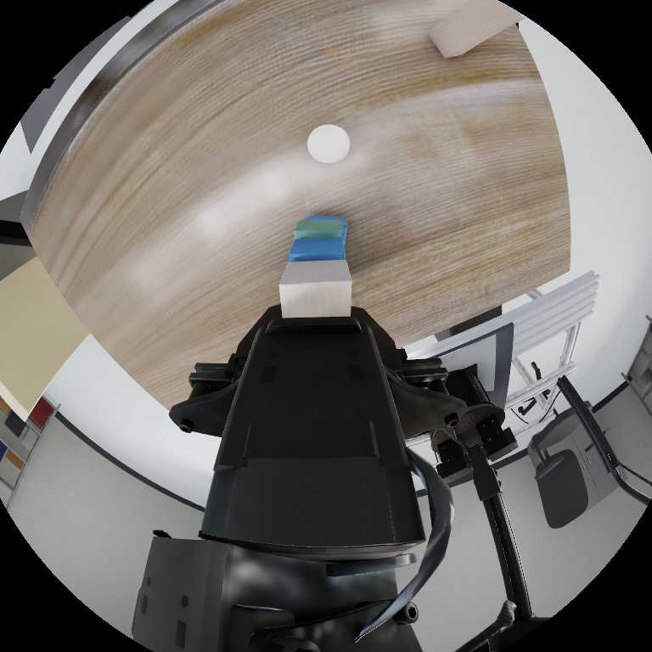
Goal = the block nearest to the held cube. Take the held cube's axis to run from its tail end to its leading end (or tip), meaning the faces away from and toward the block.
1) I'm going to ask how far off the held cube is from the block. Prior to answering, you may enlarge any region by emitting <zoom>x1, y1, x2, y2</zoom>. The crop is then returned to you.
<zoom>210, 200, 410, 400</zoom>
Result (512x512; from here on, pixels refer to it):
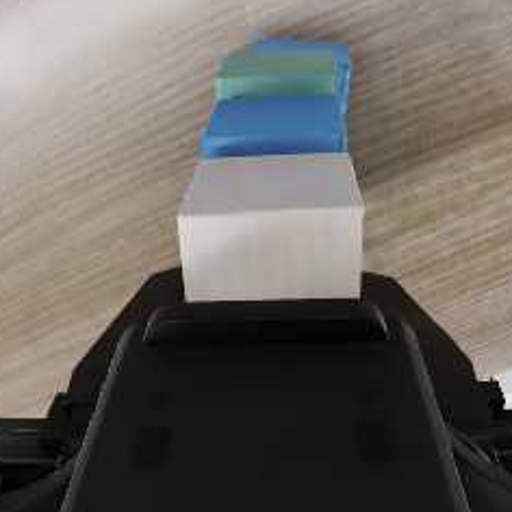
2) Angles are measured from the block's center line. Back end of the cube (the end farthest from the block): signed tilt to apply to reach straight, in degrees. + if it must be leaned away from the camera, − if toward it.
3°
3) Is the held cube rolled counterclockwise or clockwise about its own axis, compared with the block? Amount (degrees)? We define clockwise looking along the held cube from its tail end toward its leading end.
0 degrees
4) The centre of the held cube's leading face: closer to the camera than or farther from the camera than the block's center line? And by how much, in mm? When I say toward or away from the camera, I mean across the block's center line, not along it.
2.1 mm farther
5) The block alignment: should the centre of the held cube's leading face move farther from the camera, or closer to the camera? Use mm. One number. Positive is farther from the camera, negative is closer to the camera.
-2.1
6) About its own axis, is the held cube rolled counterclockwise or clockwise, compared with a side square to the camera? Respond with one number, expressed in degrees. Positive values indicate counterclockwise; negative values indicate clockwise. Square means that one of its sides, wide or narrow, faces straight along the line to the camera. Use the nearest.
3
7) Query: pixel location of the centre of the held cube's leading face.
(277, 287)
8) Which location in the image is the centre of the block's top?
(277, 268)
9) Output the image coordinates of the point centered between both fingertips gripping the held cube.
(276, 319)
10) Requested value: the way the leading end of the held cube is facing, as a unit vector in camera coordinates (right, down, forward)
[-0.01, -0.53, 0.85]
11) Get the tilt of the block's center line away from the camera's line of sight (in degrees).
31
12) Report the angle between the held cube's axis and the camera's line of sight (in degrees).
29
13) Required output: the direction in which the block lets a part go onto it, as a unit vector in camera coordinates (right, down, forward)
[-0.01, -0.58, 0.82]
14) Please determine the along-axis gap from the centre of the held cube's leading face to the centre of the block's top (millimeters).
4.6
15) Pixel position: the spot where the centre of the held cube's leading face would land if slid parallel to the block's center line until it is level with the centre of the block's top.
(278, 276)
